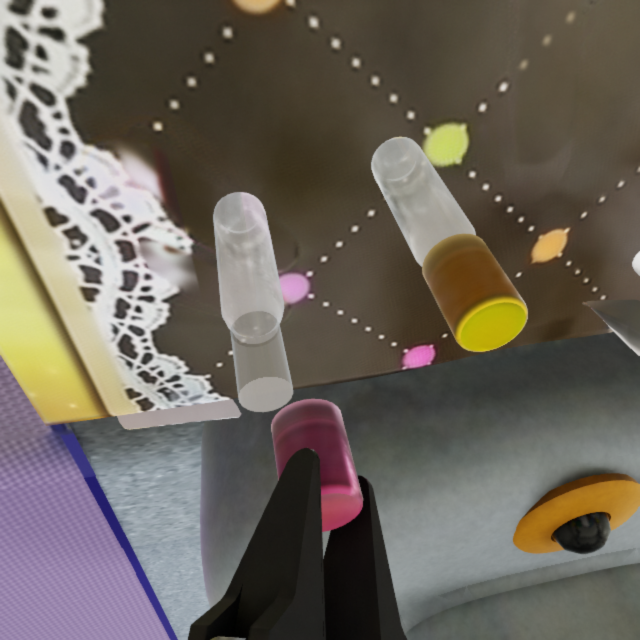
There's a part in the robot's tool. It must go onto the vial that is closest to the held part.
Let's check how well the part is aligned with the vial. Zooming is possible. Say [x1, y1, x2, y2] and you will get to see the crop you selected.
[170, 370, 380, 580]
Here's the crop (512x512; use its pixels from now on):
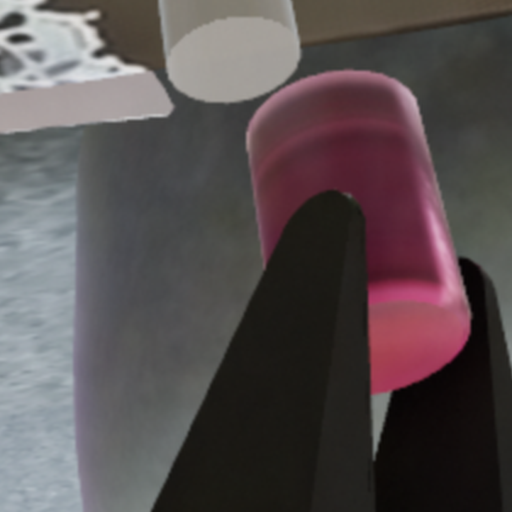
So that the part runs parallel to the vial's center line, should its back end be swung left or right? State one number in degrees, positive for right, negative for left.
0.8
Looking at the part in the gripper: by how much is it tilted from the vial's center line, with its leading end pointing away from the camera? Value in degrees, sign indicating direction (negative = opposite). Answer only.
2.2
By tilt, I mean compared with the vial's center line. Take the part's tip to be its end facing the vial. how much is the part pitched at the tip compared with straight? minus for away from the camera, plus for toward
-2.2°
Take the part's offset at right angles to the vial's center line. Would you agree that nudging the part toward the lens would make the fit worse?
No
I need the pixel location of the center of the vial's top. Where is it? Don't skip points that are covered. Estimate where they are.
x=234, y=60
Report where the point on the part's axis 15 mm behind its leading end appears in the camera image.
x=360, y=262
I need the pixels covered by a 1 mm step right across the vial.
10.8
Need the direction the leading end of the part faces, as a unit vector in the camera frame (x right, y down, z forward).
[-0.18, -0.66, 0.73]
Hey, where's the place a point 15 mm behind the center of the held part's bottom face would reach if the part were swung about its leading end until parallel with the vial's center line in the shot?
x=363, y=265
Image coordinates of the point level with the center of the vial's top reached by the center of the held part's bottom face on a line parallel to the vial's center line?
x=327, y=101
